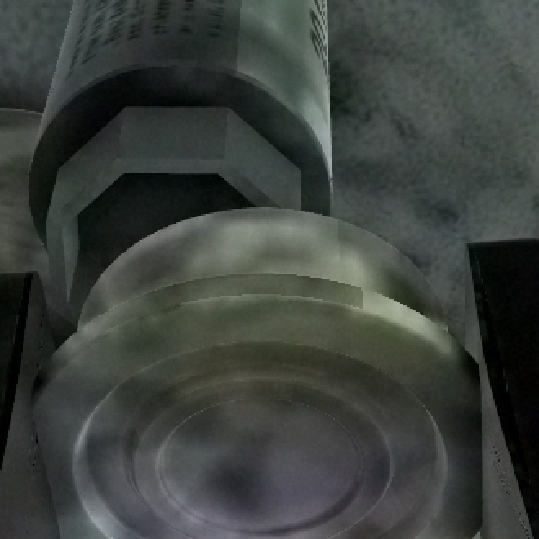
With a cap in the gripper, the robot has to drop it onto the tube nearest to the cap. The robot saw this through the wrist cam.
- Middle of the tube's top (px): [174, 267]
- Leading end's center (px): [261, 345]
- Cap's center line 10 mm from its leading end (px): [261, 444]
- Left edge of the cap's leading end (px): [75, 335]
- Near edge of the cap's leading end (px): [277, 205]
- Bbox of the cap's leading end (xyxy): [77, 205, 447, 467]
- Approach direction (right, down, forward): [0.03, -0.51, 0.86]
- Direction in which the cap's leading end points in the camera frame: [0.01, -0.64, 0.77]
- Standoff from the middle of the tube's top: 17.6 mm
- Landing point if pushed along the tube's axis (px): [266, 223]

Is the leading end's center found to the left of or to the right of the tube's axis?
Right

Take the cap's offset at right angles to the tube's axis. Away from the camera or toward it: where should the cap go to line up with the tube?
Away from it

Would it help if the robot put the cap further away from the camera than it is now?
Yes

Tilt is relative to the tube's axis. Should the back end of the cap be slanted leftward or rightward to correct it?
It should be slanted leftward.

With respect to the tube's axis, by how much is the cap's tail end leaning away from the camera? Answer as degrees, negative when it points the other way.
9

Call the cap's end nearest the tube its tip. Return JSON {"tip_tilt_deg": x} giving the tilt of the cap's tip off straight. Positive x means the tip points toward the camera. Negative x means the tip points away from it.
{"tip_tilt_deg": 9}
